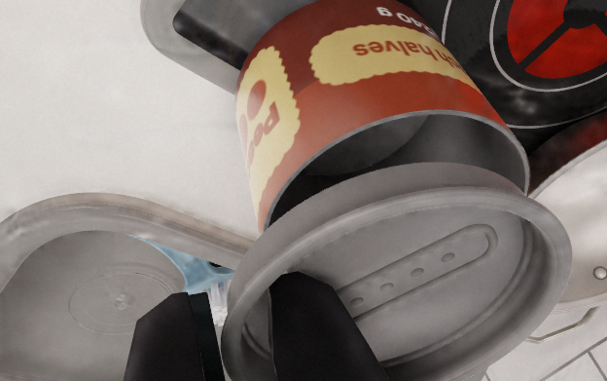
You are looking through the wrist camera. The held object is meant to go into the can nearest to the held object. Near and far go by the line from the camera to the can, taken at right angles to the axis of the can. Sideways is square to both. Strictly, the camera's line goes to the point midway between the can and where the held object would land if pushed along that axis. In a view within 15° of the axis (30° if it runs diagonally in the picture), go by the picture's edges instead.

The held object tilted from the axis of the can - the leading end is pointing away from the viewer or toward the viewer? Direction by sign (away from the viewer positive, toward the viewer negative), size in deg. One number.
0
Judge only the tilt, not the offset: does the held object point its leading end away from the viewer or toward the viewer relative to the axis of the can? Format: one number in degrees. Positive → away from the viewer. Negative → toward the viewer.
0
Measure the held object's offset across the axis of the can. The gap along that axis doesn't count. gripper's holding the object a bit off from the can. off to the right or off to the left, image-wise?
to the left
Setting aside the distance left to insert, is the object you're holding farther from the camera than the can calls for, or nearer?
Nearer
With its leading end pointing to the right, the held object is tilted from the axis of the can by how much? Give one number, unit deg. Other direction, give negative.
-1
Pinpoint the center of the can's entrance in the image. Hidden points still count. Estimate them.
(398, 223)
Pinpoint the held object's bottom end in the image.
(384, 281)
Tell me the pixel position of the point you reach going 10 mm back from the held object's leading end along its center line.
(401, 323)
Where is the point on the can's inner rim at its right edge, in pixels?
(525, 171)
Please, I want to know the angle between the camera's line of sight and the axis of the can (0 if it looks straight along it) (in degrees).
51
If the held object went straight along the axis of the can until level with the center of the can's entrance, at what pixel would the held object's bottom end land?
(353, 202)
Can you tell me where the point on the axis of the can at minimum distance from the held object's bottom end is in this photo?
(432, 299)
